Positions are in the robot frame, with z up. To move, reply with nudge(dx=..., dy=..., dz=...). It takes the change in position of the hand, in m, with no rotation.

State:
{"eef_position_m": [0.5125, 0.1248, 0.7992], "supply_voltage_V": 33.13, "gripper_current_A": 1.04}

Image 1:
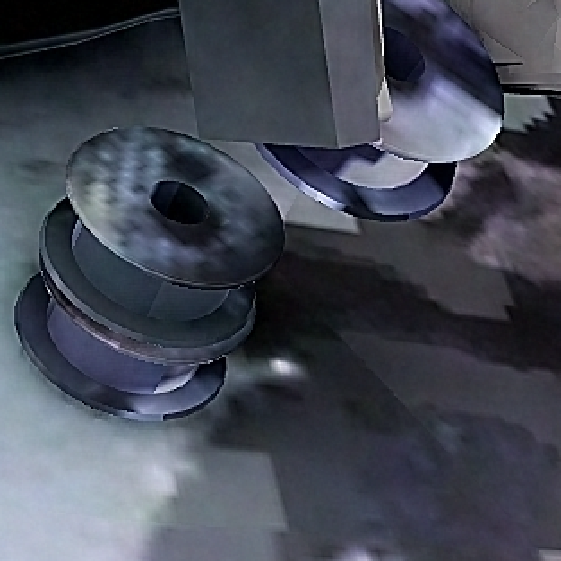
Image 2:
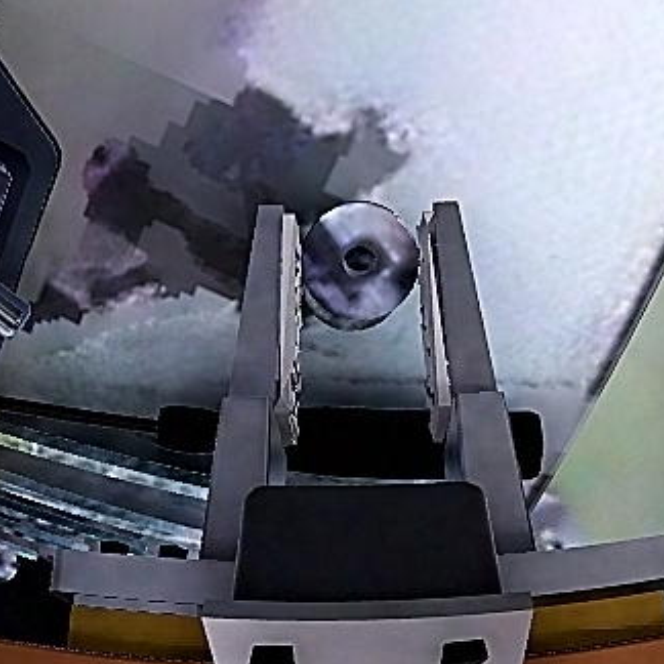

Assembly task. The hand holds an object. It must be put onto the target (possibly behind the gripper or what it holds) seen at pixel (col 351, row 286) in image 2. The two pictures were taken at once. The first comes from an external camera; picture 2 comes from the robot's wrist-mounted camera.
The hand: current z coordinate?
0.7992 m
